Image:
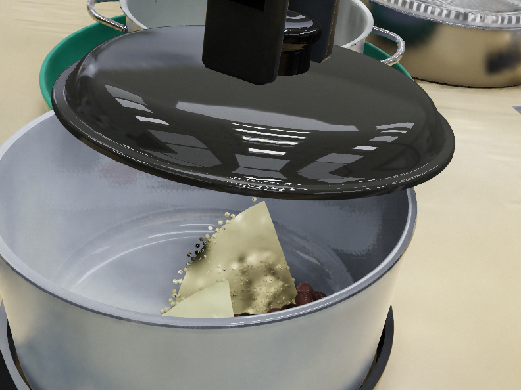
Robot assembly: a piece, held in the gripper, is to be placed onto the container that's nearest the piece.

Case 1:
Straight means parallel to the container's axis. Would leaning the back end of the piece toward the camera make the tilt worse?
No

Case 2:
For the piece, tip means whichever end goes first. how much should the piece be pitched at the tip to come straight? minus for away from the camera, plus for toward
-7.2°

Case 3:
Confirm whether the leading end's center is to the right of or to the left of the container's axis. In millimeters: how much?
14 mm right

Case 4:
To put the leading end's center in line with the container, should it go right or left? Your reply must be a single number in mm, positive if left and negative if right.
14

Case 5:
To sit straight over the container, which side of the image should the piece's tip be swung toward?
Right

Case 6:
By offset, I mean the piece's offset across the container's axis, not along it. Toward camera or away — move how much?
22 mm toward the camera.

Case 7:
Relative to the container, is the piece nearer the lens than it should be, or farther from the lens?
Farther

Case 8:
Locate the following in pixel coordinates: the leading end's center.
(261, 107)

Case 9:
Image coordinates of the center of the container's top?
(209, 175)

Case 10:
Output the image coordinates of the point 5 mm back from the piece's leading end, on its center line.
(263, 92)

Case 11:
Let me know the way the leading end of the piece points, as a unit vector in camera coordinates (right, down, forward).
[-0.16, 0.89, 0.43]

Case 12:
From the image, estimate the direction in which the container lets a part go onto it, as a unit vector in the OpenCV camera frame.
[-0.12, 0.83, 0.54]

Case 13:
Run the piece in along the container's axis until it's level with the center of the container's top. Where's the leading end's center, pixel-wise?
(259, 140)

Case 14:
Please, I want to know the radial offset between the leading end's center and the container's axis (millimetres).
26
